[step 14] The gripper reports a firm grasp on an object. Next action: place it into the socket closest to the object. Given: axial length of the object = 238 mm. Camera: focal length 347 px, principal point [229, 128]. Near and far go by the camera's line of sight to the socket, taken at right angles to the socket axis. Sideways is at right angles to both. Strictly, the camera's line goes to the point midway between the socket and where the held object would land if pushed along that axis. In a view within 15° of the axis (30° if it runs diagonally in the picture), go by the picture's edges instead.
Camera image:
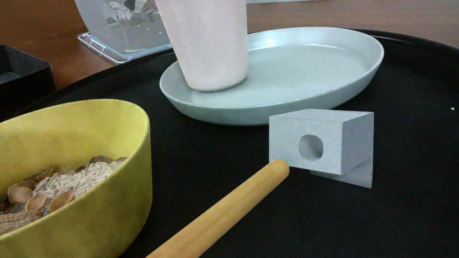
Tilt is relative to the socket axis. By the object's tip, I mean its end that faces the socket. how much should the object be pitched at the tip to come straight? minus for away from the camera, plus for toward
-5°
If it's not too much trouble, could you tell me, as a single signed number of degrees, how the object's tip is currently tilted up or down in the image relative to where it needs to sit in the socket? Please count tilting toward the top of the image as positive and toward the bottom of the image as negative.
+10°
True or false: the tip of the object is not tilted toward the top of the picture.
False
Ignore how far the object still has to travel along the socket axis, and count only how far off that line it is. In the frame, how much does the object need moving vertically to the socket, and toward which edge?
2 mm, toward the top edge
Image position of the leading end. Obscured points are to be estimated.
[281, 167]
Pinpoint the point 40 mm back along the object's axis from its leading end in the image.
[206, 230]
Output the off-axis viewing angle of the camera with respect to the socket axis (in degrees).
28°
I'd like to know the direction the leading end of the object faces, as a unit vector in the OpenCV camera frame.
[0.60, -0.33, 0.73]
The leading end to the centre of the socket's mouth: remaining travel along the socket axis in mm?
23 mm
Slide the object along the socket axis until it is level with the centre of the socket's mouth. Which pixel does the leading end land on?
[311, 154]
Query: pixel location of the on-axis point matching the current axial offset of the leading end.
[280, 159]
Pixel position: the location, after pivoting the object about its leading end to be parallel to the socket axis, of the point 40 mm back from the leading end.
[202, 201]
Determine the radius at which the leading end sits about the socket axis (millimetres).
3 mm
